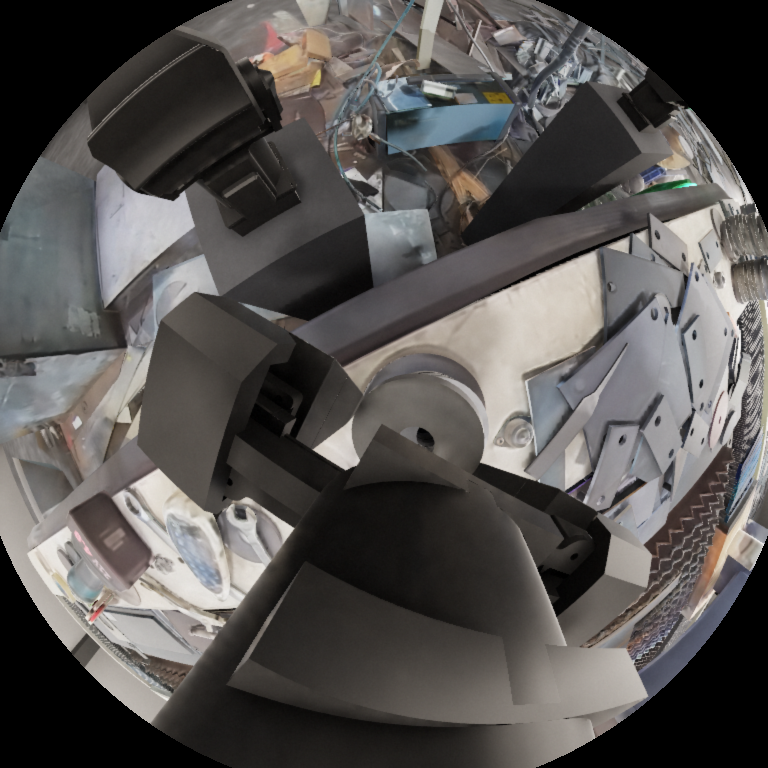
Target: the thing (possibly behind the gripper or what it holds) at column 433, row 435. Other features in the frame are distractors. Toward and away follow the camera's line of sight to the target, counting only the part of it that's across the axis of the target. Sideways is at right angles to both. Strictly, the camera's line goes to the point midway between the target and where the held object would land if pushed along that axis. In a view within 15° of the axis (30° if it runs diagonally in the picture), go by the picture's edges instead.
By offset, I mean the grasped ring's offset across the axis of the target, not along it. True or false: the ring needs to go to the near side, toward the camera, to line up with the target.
False

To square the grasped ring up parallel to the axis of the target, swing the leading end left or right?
Left

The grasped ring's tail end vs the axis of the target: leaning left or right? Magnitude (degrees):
Left, 20°

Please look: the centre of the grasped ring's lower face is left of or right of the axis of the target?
Left

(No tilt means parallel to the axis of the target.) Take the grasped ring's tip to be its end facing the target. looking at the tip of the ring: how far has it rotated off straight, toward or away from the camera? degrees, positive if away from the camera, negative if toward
-3°

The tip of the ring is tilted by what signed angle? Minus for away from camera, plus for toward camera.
+3°

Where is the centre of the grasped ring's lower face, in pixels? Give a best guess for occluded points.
[418, 436]

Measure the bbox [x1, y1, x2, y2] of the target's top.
[374, 376, 488, 487]

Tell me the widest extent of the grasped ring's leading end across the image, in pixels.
129 px

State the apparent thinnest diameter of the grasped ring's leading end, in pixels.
111 px

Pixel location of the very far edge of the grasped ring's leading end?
[443, 484]

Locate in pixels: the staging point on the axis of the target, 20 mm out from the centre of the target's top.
[439, 447]

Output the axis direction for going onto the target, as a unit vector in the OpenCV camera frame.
[-0.01, -0.14, 0.99]

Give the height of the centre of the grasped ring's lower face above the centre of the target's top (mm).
16 mm

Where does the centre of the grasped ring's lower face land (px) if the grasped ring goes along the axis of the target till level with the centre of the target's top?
[414, 427]

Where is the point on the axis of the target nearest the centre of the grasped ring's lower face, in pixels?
[438, 444]
